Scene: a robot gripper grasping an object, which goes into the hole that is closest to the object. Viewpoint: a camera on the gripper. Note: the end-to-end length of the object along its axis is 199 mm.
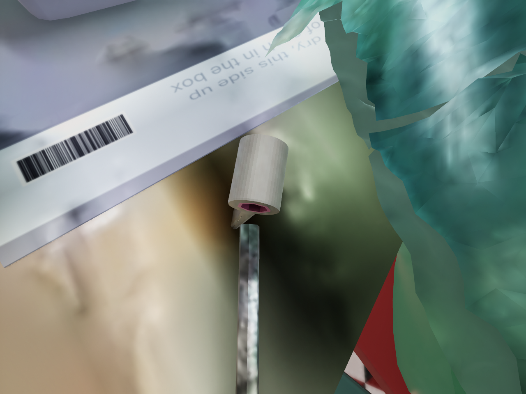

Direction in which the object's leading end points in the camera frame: [0.01, -0.96, 0.27]
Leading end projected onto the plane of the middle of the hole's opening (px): (252, 210)
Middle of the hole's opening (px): (253, 207)
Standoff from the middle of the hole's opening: 5 mm
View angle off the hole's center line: 76°
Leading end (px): (249, 225)
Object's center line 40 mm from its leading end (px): (247, 362)
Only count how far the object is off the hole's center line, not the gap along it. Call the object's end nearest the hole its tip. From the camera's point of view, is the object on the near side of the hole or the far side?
The far side.
